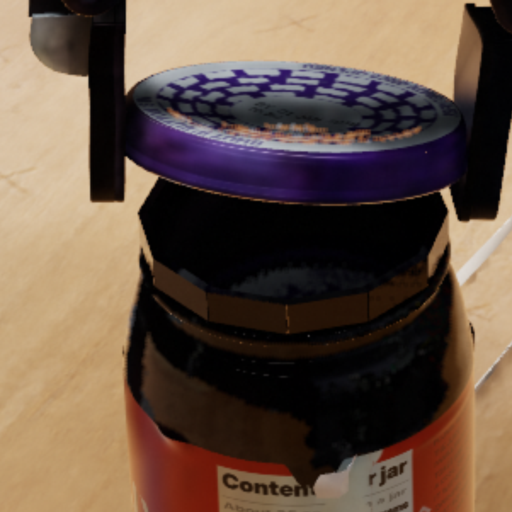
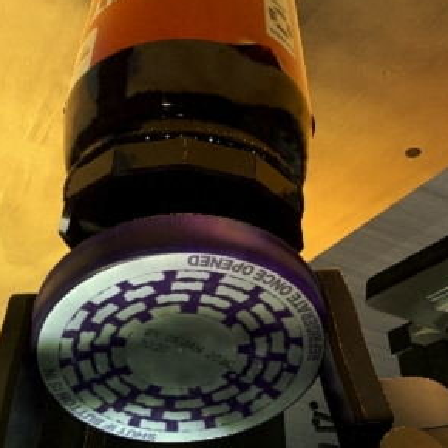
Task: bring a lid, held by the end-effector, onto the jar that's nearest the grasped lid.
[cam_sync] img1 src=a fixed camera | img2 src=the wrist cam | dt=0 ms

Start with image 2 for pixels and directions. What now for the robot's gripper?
Swing the lid's tail end 5° left and 18° farther from the camera, pivoting on its leading end. Shift the lid 1 mm left and 7 mm closer to the camera. Then push it straight on.
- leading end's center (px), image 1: [293, 151]
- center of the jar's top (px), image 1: [293, 211]
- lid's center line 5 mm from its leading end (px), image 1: [295, 126]
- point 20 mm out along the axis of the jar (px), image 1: [290, 126]
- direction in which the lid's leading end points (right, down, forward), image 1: [-0.06, 0.94, 0.33]
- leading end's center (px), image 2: [179, 325]
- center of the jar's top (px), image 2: [180, 240]
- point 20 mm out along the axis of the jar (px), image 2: [176, 319]
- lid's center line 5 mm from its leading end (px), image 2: [180, 343]
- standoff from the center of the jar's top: 19 mm
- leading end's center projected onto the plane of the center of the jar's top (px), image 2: [183, 254]
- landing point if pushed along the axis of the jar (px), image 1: [296, 230]
